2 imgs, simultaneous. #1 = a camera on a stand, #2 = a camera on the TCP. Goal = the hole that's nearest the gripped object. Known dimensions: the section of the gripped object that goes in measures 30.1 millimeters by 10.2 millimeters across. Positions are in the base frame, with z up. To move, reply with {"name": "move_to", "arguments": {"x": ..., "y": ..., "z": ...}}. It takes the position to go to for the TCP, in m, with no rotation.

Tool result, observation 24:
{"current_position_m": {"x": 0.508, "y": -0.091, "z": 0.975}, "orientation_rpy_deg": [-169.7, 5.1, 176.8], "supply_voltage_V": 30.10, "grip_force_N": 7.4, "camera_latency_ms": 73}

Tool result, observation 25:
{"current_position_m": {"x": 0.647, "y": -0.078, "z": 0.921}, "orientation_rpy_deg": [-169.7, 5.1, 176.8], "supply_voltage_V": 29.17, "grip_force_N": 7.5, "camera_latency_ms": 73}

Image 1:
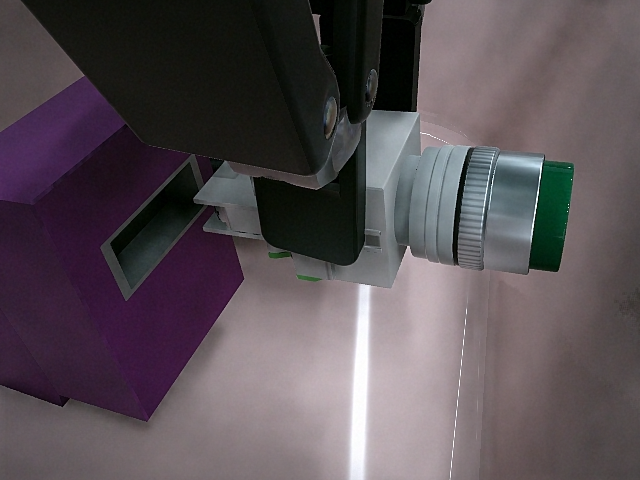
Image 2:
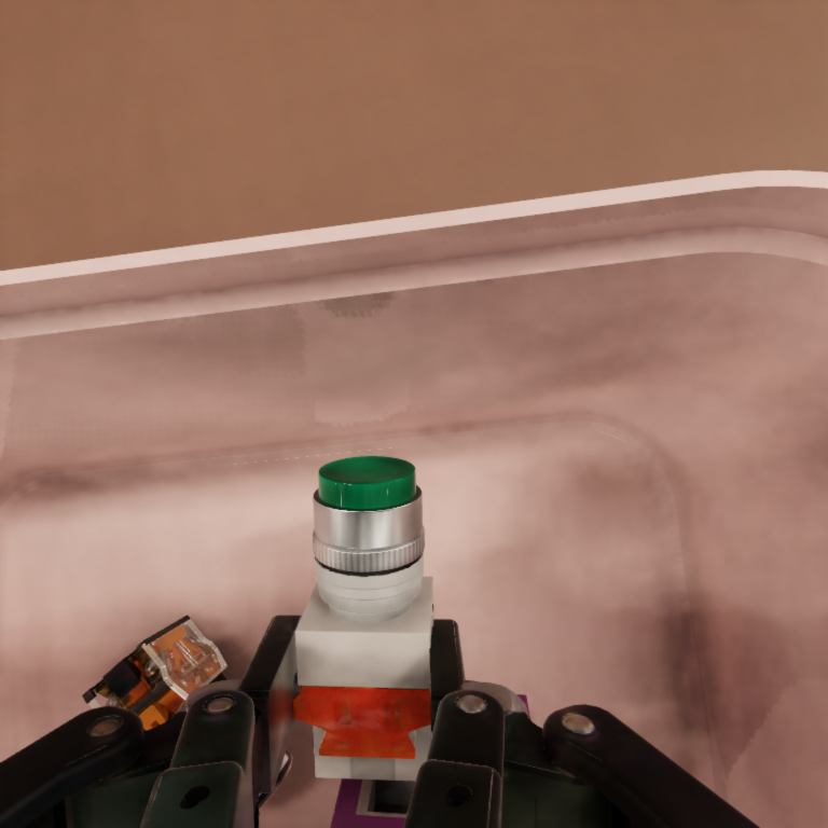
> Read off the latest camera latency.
73 ms
